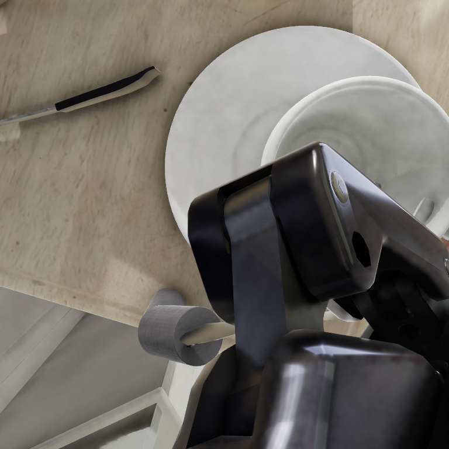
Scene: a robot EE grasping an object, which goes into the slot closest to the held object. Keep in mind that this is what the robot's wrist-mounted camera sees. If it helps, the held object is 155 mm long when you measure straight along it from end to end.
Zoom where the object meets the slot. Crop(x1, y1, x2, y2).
crop(110, 250, 270, 410)
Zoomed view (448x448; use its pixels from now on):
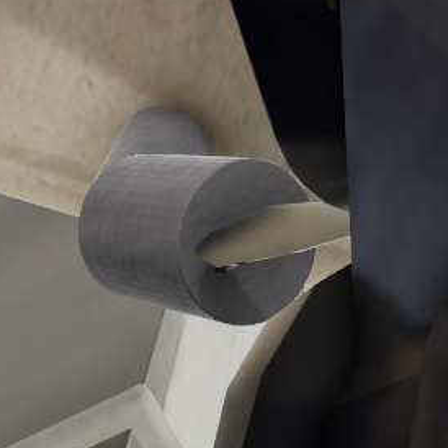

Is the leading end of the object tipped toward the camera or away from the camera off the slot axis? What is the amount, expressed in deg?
toward, 1°

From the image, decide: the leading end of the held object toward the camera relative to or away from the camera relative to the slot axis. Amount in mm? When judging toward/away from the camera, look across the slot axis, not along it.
toward, 12.2 mm

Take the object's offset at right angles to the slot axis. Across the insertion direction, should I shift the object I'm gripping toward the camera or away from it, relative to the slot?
I should shift it away from the camera.

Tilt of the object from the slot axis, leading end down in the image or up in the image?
down

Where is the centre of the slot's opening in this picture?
x=250, y=241

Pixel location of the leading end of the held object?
x=206, y=242

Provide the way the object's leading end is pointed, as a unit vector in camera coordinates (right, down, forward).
[-0.60, 0.26, 0.76]

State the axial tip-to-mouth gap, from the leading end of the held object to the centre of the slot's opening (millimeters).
3.4 mm

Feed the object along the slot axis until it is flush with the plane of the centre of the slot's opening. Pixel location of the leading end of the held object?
x=197, y=240

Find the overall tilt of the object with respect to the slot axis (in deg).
9°
